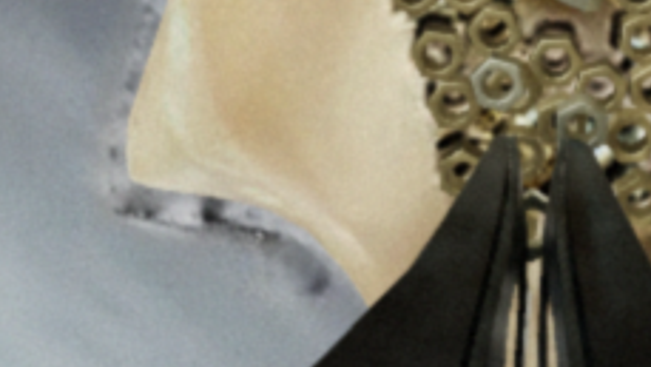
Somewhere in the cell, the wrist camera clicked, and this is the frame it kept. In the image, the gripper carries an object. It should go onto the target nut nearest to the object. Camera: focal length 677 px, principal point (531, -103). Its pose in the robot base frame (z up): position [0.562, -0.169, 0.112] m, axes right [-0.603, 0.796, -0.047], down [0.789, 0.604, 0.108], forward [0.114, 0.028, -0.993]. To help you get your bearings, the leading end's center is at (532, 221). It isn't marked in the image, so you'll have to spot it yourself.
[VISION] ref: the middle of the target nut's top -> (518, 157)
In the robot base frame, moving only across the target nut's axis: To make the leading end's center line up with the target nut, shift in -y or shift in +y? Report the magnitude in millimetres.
-y, 4.5 mm

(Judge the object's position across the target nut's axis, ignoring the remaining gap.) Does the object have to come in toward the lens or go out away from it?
in

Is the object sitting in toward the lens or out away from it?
out

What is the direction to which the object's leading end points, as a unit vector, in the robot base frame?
[0.25, 0.16, -0.95]

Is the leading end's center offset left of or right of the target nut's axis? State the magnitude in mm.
Right, 3.1 mm

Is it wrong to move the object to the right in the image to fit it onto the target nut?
Yes

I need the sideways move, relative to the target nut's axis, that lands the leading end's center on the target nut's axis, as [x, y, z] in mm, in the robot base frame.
[-1.4, -4.5, 0.0]

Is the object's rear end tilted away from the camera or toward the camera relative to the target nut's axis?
Toward

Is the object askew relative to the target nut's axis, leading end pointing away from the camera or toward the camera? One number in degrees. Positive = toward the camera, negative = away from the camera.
-17.4
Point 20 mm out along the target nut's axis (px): (509, 231)
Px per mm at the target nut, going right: 6.2
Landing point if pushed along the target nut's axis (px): (535, 180)
